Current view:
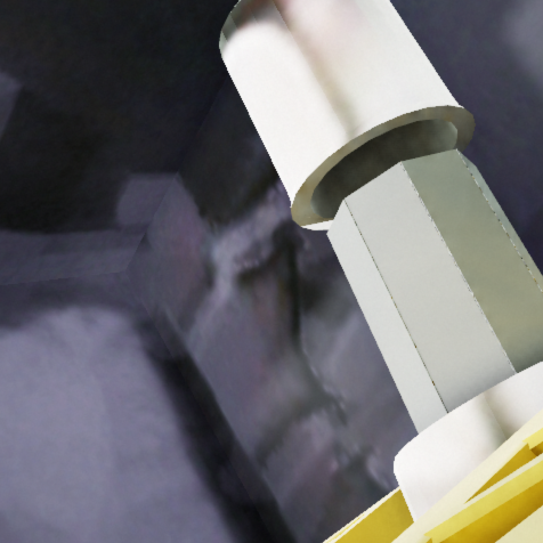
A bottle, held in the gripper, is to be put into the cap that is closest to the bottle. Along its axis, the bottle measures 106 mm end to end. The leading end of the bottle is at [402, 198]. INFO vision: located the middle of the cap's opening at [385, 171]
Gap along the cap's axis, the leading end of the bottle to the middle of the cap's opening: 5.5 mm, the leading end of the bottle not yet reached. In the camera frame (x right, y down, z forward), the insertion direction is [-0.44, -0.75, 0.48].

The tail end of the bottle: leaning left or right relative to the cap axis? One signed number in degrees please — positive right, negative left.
-1
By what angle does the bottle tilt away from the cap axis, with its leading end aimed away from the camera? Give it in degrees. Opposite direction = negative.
3
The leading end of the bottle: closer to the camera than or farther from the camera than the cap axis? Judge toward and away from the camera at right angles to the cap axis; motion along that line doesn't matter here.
Closer
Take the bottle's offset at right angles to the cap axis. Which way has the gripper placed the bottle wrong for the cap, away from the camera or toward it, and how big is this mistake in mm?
Toward the camera, 4.5 mm.
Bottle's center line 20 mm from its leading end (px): [497, 377]
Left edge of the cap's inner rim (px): [313, 212]
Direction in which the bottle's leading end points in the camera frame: [-0.41, -0.74, 0.53]
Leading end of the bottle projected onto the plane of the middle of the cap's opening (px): [378, 157]
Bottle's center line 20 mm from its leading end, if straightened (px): [503, 375]
